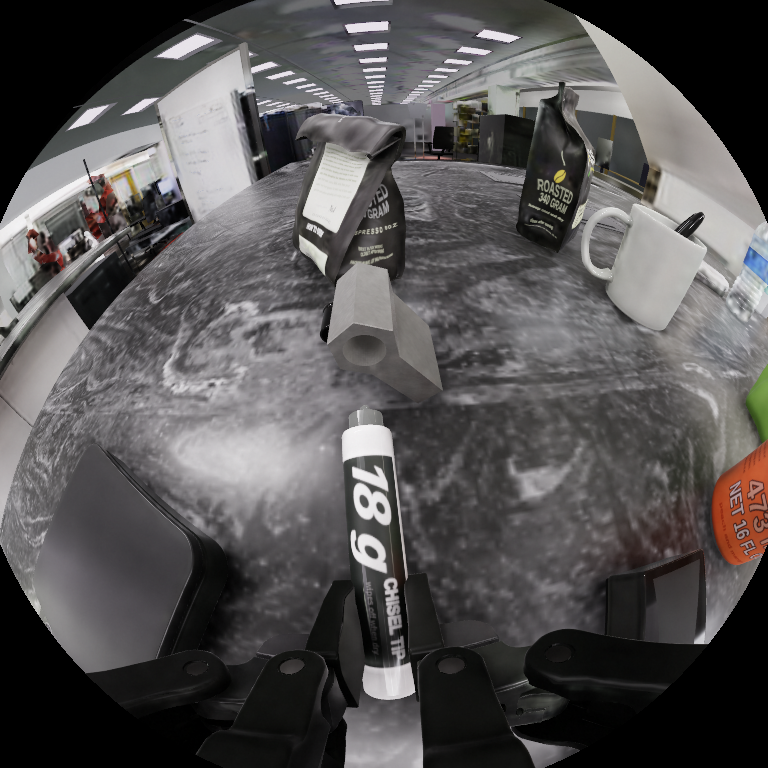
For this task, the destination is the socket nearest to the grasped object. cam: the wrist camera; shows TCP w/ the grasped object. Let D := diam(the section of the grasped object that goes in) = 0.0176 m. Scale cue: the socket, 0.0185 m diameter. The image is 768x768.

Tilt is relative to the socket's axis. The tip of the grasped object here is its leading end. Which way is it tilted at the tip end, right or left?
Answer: left
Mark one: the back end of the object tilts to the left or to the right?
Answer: right
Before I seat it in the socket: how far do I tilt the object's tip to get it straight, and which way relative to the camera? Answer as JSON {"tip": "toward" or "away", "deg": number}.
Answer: {"tip": "away", "deg": 8}
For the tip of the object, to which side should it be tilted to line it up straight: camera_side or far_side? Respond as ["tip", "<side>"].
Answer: ["tip", "far_side"]
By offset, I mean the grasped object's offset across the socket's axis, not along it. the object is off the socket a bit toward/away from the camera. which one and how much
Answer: away, 2 mm
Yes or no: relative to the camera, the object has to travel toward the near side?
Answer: Yes
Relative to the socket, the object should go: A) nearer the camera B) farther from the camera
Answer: A
